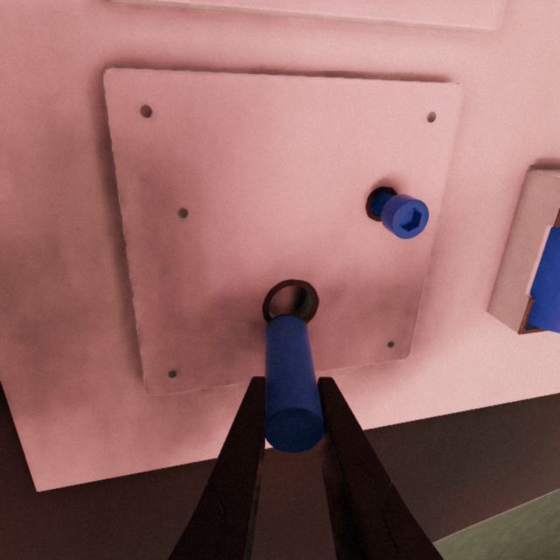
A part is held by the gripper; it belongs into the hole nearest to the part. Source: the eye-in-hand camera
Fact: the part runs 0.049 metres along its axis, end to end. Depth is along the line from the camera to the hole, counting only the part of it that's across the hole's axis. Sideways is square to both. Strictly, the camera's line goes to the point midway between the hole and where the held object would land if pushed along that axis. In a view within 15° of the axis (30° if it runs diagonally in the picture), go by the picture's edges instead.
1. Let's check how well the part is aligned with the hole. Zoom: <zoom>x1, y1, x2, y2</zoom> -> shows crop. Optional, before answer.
<zoom>190, 230, 420, 460</zoom>
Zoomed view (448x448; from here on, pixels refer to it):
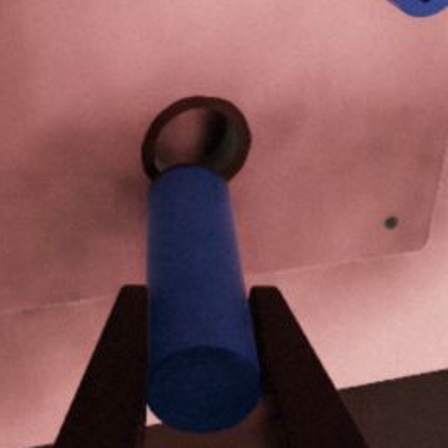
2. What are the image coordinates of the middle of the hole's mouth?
[197, 148]
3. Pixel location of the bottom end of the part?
[188, 197]
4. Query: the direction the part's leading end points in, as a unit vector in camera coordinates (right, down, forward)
[-0.02, -0.42, 0.91]
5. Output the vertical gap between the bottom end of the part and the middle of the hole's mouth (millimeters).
3.1 mm
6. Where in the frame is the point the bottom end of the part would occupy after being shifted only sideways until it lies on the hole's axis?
[202, 156]
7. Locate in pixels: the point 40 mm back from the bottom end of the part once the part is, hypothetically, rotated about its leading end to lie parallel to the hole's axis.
[262, 340]
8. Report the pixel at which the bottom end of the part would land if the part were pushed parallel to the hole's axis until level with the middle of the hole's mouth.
[184, 188]
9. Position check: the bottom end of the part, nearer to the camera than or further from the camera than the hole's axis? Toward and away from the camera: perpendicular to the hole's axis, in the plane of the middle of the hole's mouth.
Further
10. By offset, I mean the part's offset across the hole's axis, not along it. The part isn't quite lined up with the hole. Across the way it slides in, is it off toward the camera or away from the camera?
away
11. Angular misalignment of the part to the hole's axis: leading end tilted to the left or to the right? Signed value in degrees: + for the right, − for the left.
+12
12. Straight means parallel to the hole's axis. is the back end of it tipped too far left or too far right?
left
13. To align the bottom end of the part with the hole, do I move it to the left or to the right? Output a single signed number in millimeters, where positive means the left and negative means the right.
-6.0
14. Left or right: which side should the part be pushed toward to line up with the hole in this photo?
right
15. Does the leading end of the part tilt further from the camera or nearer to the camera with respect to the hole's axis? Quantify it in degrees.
Further, 7 degrees
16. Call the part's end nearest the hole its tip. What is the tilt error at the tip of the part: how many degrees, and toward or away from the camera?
7° away from the camera
